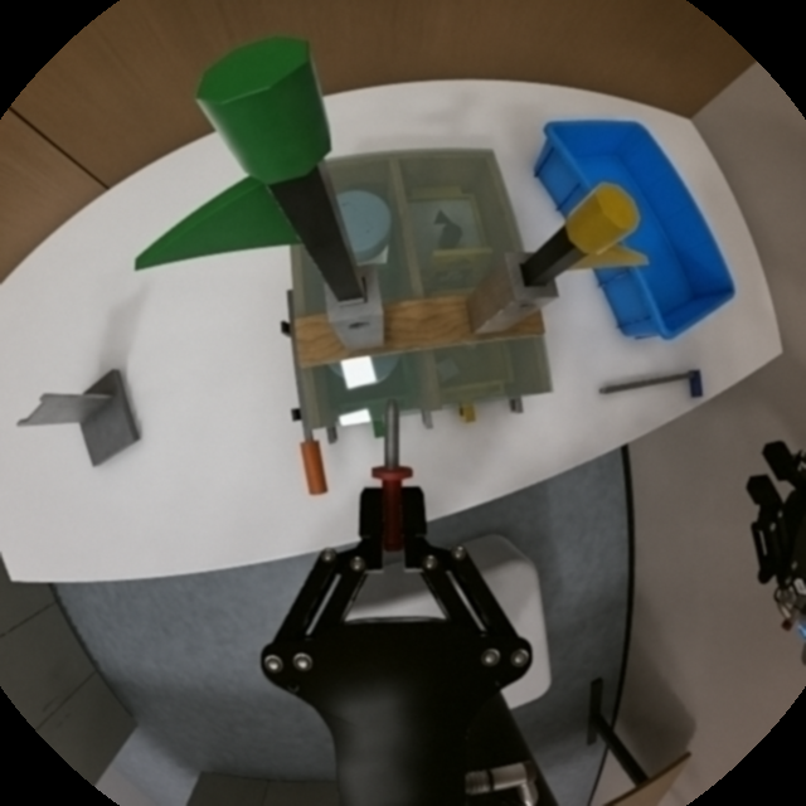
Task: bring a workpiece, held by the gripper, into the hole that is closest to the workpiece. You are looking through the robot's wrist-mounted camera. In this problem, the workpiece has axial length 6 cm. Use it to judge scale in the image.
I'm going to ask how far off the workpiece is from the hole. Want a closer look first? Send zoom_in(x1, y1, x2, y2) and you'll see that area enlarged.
zoom_in(250, 260, 500, 510)
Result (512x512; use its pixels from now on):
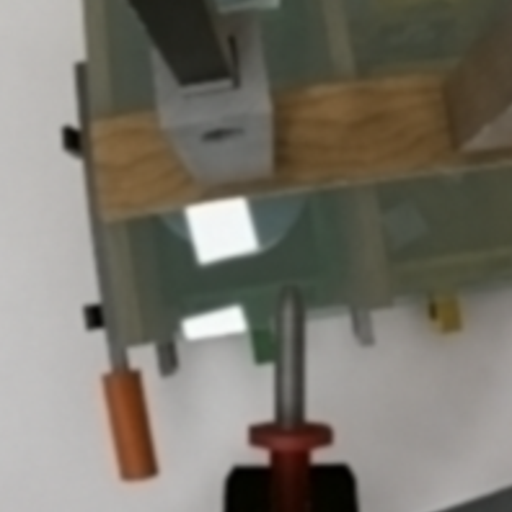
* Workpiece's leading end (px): (289, 285)
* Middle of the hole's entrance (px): (220, 134)
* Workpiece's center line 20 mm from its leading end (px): (289, 391)
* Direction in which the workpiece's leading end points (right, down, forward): [0.00, -1.00, 0.01]
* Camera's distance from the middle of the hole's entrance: 13.3 cm
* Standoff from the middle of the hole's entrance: 30.1 mm
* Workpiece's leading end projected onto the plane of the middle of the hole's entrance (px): (266, 130)
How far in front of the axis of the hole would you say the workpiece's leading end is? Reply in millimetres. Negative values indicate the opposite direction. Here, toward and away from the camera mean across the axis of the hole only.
-1.8
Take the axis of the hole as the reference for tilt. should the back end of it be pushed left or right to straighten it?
right
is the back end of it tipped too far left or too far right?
left
